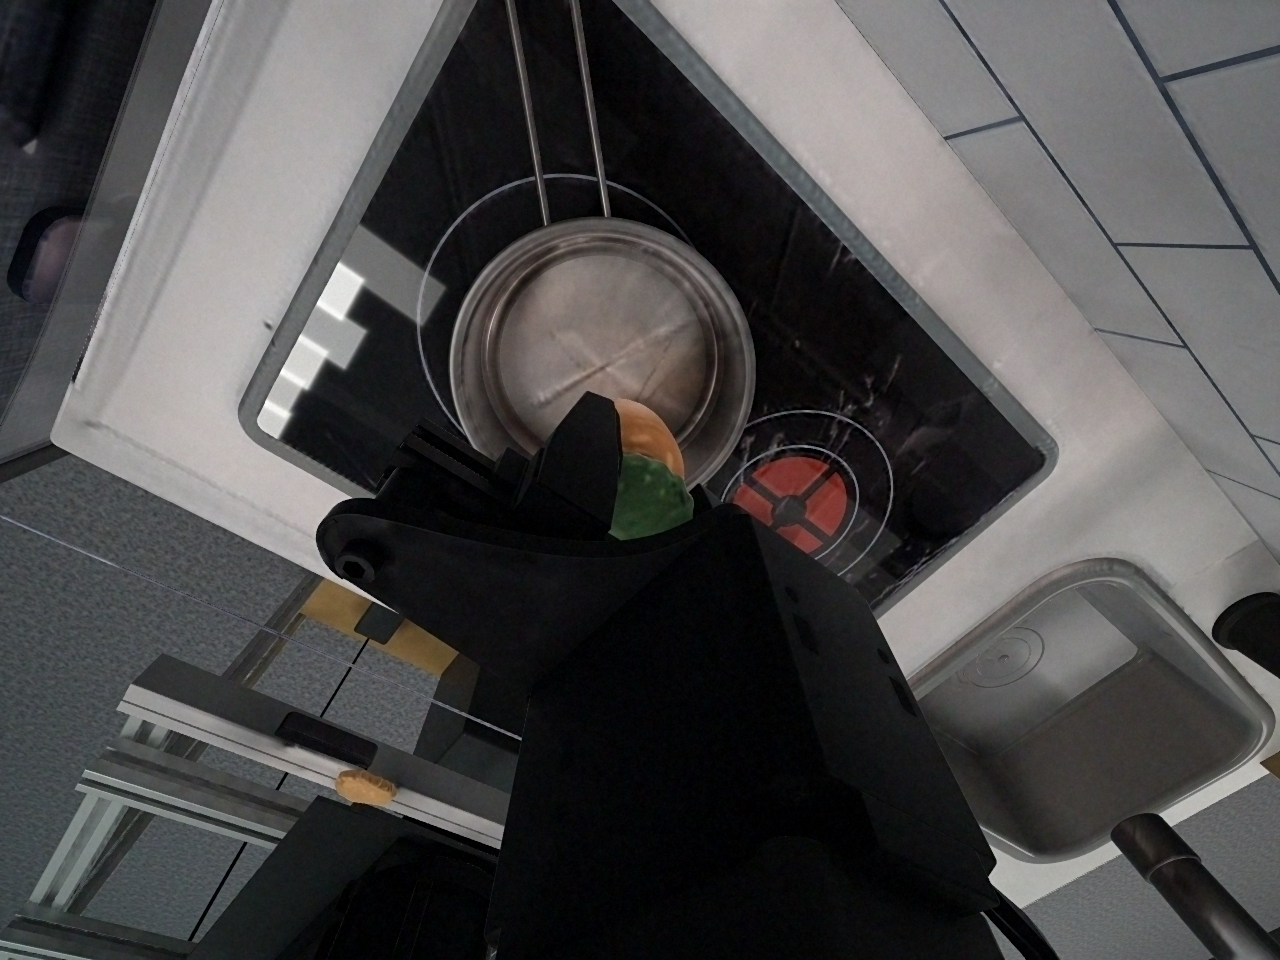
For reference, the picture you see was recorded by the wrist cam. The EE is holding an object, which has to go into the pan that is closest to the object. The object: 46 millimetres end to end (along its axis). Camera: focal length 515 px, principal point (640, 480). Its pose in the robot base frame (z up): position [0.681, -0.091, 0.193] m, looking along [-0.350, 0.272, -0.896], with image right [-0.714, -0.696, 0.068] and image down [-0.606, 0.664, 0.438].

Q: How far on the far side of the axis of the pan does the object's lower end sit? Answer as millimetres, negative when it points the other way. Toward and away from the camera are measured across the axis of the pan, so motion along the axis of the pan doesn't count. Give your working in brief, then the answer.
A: Leading end at (615, 457), pan at (603, 388)
Gap along the axis ≈ 14.4 mm
Pushed straight in, it lands at (614, 440)
Its miss has a component of 52.5 px away from the camera
Scale that way ≈ 2.94 px/mm
Offset = 52.5 / 2.94 = 17.9 mm
Final answer: +17.9
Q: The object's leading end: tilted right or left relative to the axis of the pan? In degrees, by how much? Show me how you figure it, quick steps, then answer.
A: Leading end at (615, 457)
30 mm back along its center line: (626, 500)
If it were straight, that would be at (618, 504)
The difference has a component of 7.9 px right
At about 3.92 px/mm, that's 7.9 / 3.92 = 2.0 mm
Its rear end leans asin(2.0 / 30) = 4° that way, so its leading end points left
Final answer: 4° left
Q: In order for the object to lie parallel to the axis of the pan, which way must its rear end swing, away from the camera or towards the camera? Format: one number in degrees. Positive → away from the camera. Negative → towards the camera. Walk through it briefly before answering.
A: If it were straight, the object would be seen about 24° from end-on
It's seen about 22° from end-on
Its rear end leans 24 - 22 = 2° towards the camera, so its leading end points away from the camera
Final answer: +2
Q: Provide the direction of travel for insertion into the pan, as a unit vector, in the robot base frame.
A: [0.00, 0.00, -1.00]
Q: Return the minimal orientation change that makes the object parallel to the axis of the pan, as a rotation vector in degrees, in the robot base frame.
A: [-4, 1, 0]
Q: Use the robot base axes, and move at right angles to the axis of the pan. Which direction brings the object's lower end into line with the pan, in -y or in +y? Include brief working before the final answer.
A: Move right ≈ -2.9 mm, along [-0.71, -0.71, 0.00]
Move away from the camera ≈ -17.9 mm, along [-0.71, 0.71, 0.00]
y: -2.9 × -0.71 + -17.9 × 0.71 = -10.6 mm
Final answer: -y
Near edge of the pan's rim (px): (595, 230)
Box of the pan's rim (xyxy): [458, 232, 743, 510]
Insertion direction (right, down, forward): [-0.07, -0.44, 0.90]
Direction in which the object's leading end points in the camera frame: [-0.13, -0.40, 0.91]
